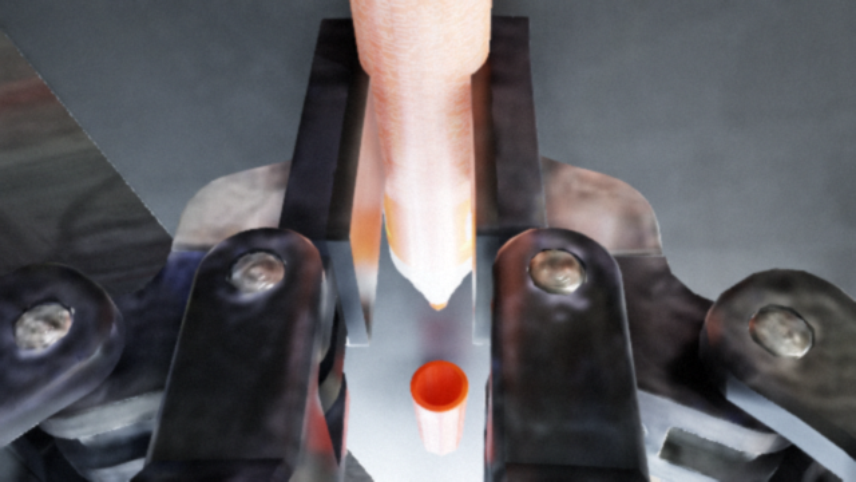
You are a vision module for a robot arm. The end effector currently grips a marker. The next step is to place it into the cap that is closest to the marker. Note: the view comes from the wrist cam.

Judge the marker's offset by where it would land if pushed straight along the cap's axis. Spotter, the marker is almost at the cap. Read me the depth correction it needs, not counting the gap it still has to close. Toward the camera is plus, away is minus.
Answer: -4.6 mm
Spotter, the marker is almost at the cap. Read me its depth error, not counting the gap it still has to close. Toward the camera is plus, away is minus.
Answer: +4.6 mm
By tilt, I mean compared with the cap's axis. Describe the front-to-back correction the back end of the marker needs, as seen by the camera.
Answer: Leaning away from the camera
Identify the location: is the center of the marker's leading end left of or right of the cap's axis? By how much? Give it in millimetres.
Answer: right, 0.4 mm
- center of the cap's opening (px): (439,385)
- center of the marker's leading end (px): (438,307)
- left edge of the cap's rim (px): (416,385)
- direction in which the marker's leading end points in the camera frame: [0.04, 0.50, 0.87]
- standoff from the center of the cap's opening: 39.2 mm
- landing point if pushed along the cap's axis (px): (441,402)
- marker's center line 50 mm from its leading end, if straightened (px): (432,120)
